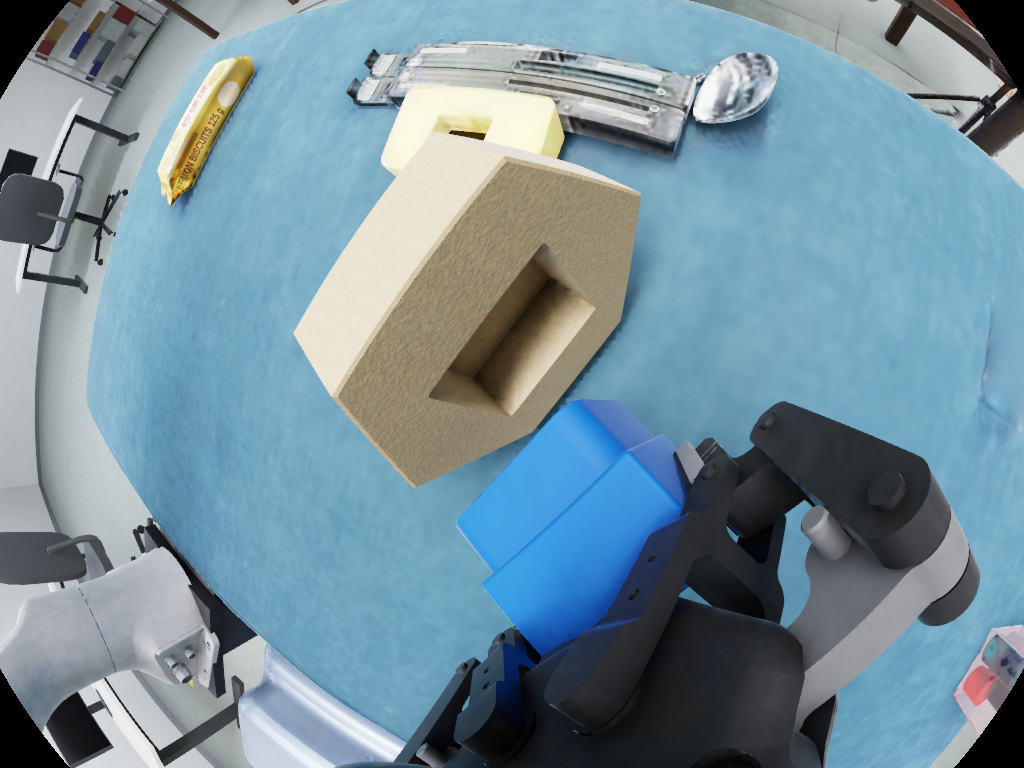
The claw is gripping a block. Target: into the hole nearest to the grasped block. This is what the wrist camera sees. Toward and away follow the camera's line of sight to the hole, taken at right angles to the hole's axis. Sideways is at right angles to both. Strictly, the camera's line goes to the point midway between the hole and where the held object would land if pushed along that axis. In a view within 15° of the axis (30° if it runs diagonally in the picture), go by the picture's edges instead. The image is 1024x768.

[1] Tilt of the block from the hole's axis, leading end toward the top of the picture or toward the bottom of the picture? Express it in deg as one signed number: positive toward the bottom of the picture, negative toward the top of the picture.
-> -5

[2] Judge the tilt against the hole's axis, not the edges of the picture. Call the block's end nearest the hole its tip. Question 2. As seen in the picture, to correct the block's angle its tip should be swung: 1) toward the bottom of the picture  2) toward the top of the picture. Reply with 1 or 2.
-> 1

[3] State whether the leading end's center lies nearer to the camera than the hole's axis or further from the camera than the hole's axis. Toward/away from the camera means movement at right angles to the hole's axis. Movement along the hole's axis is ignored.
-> nearer

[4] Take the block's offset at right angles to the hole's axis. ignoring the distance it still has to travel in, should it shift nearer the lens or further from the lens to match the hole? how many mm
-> further from the lens, 3.5 mm

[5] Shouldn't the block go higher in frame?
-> Yes

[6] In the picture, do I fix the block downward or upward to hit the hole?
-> Fix it upward in the picture.

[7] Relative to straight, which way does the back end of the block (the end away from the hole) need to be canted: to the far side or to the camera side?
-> Camera side

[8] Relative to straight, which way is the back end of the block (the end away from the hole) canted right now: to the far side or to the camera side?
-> Far side

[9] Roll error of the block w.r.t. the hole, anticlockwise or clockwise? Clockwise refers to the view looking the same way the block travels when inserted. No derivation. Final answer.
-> anticlockwise
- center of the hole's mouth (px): (524, 345)
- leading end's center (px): (544, 460)
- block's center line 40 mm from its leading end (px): (621, 545)
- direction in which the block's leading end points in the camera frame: [-0.62, -0.68, 0.39]
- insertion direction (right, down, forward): [-0.66, -0.60, 0.45]
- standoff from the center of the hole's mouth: 38.8 mm
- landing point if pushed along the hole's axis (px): (475, 392)
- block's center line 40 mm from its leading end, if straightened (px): (628, 539)
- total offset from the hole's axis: 27.0 mm
